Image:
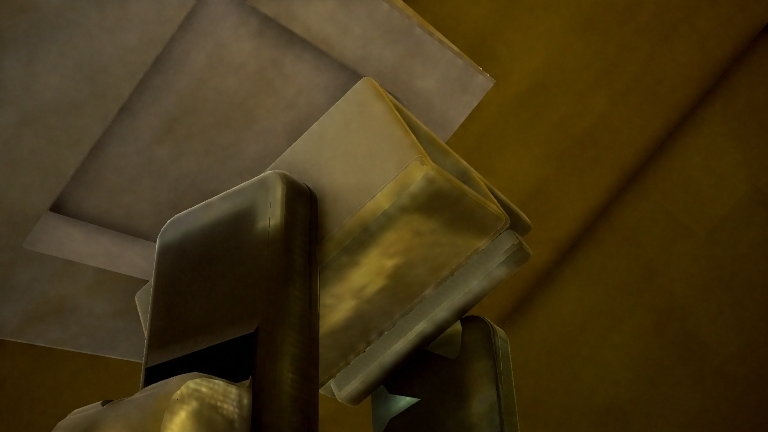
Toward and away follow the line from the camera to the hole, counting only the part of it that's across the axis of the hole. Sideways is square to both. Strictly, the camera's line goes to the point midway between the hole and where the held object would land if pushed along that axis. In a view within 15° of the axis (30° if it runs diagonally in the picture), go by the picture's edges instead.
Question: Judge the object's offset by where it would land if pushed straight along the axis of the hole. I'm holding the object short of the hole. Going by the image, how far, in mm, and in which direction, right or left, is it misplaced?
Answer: 5.7 mm, right
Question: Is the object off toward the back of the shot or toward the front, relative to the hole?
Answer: Toward the back
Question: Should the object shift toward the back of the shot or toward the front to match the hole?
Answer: Toward the front
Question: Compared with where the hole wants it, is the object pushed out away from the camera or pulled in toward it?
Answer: Pushed out
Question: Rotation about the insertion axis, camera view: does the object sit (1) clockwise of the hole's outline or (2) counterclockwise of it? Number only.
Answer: 1
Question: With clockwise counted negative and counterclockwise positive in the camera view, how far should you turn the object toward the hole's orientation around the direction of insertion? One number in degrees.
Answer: +5.8°
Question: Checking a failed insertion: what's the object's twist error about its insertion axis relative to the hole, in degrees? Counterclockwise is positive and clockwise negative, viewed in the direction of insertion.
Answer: -5.8°
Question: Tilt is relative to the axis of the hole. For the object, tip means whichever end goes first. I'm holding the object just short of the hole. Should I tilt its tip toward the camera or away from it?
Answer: Toward the camera.
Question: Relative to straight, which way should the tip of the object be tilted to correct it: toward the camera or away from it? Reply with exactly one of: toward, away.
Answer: toward
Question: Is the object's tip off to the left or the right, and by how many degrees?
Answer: The right, 8.0°
